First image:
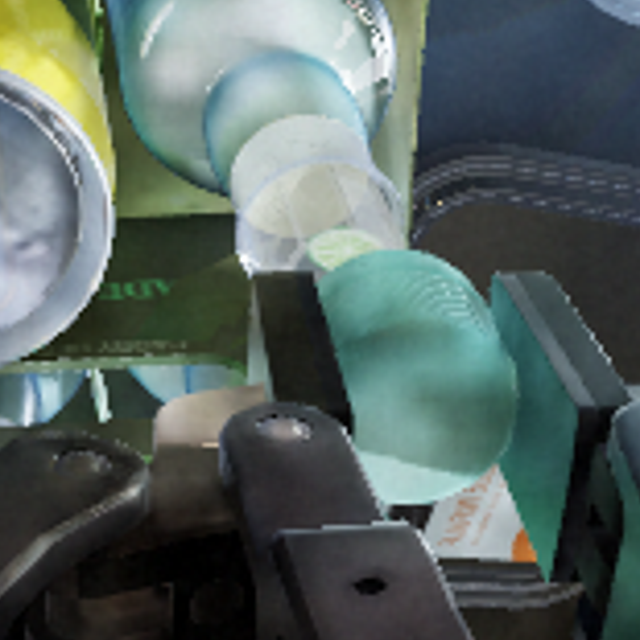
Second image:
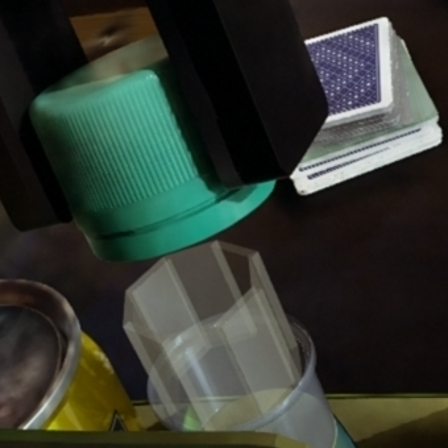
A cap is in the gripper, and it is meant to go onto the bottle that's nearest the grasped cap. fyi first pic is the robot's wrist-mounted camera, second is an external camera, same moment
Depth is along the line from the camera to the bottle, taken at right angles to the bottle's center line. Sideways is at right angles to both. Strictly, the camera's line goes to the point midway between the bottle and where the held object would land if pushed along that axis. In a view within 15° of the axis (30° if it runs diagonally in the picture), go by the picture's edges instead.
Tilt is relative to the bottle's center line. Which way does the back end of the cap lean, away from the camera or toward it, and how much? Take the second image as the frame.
Away from the camera, 13 degrees.
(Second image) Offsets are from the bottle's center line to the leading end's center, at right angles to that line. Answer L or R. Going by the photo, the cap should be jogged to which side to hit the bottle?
L
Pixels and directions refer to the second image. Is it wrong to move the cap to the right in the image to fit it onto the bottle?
Yes
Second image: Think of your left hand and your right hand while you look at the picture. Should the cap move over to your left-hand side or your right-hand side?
It should move over to the left-hand side.
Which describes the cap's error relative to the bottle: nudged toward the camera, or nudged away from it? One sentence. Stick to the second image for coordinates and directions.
It's nudged toward the camera.
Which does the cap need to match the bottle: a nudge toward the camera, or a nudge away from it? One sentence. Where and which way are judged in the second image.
It needs a nudge away from the camera.
